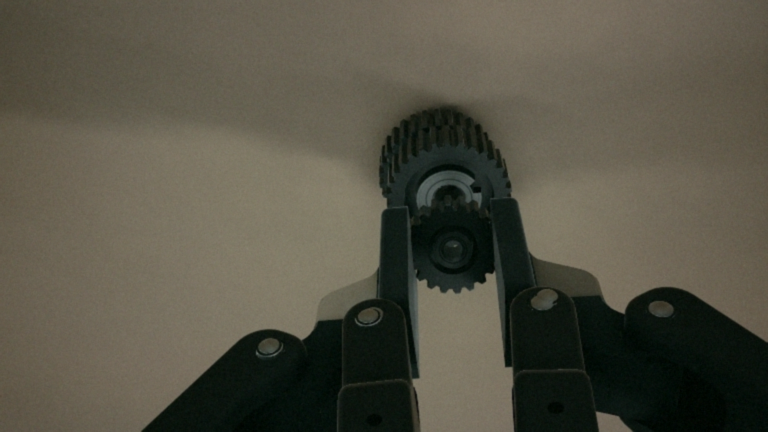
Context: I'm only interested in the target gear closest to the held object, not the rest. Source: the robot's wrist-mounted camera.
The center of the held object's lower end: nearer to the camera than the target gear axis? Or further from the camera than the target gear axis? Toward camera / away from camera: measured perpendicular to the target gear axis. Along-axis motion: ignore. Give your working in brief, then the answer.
Leading end at [452, 238], target gear at [448, 199]
Gap along the axis ≈ 13.4 mm
Pushed straight on, it lands at [449, 210]
Its miss has a component of 11.0 px further from the camera
Scale that way ≈ 3.28 px/mm
Offset = 11.0 / 3.28 = 3.4 mm
Final answer: further
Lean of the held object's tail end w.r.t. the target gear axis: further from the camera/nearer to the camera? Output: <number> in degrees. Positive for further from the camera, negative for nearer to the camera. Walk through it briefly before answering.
If it were straight, the held object would be seen about 34° from end-on
It's seen about 16° from end-on
Its tail end leans 34 - 16 = 18° nearer to the camera, so its leading end points further from the camera
Final answer: -18
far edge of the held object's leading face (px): [455, 281]
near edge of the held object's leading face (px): [448, 194]
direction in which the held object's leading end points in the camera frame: [0.06, -0.25, 0.97]
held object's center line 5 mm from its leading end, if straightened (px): [453, 250]
